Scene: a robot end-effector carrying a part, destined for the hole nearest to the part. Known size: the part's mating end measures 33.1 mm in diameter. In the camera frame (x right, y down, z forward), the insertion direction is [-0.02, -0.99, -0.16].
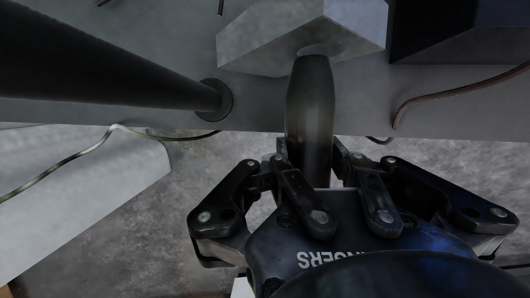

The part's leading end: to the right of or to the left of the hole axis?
left

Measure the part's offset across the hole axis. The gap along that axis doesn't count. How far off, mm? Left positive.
6 mm

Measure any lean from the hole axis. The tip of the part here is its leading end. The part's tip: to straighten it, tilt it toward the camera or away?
Away, by 6°.

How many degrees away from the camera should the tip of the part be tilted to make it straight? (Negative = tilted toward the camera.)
6°

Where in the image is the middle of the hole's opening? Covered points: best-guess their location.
(320, 51)

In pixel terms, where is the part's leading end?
(311, 57)

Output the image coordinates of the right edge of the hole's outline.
(345, 49)

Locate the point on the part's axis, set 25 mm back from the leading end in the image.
(309, 92)

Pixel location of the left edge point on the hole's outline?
(296, 54)

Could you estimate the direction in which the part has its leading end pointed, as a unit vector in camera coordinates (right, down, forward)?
[-0.02, -0.97, -0.26]

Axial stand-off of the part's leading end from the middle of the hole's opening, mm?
3 mm

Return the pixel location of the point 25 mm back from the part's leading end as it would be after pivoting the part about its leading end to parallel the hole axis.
(310, 92)

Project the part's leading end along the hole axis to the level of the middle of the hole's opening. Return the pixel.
(311, 52)
